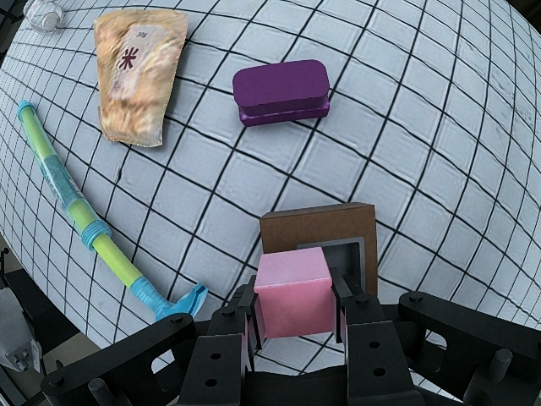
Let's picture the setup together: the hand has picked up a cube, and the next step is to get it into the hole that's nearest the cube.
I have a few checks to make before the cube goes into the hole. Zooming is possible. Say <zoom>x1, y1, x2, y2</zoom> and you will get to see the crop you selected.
<zoom>170, 160, 400, 390</zoom>
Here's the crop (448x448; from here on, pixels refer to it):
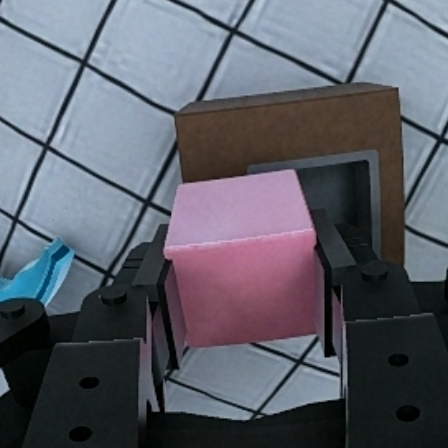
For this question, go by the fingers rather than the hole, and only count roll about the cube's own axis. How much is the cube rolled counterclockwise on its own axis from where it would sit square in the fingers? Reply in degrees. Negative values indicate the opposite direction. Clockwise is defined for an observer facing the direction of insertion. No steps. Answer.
+2
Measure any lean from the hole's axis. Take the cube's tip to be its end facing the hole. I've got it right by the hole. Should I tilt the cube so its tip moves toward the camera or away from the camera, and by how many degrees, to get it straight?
Tip away from the camera, 11°
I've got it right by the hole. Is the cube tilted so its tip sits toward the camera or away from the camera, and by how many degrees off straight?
Tip toward the camera, 11°
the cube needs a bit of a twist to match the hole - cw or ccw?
cw
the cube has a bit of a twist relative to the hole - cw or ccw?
ccw
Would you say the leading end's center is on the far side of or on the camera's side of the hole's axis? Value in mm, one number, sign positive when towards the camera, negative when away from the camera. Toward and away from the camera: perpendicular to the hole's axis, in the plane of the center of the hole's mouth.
+6.2
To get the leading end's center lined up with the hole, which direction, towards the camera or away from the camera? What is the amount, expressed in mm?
6.2 mm away
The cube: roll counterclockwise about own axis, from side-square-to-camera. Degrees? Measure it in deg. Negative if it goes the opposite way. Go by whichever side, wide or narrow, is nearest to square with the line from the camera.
+4
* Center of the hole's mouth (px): (317, 218)
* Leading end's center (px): (243, 224)
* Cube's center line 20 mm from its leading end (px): (245, 265)
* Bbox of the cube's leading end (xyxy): [177, 167, 303, 273]
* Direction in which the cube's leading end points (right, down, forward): [0.06, -0.24, 0.97]
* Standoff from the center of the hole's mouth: 6.1 mm
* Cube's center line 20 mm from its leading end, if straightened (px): (243, 252)
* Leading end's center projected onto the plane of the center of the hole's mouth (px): (243, 217)
